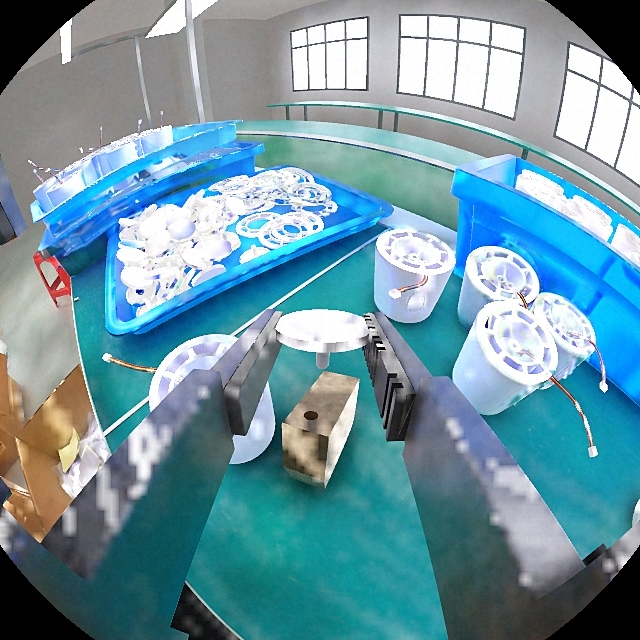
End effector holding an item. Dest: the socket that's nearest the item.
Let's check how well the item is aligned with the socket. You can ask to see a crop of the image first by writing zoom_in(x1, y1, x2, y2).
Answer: zoom_in(260, 310, 400, 450)
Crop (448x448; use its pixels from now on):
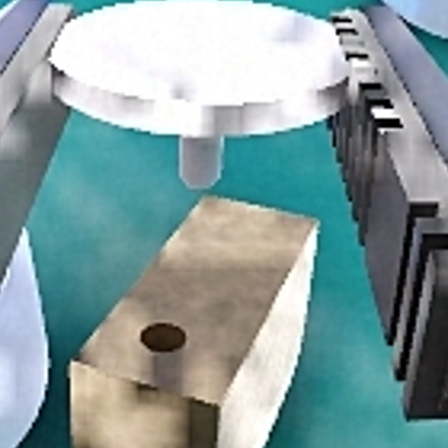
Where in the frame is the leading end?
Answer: [199, 182]
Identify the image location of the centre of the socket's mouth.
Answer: [163, 337]
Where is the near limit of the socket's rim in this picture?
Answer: [162, 352]
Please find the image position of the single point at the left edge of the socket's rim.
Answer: [139, 335]
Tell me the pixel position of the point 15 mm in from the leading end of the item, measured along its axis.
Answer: [203, 53]
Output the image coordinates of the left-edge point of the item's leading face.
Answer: [178, 181]
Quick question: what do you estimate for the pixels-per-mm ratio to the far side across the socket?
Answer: 5.0
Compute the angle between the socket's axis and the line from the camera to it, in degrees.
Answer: 51.4°
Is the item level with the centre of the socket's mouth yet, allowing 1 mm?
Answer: No
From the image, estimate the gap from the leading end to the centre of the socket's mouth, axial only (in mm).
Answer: 22 mm
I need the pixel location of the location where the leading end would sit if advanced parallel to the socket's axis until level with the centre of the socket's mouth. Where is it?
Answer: [188, 340]
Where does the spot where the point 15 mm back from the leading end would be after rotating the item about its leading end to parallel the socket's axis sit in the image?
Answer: [207, 54]
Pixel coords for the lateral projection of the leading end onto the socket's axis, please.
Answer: [171, 179]
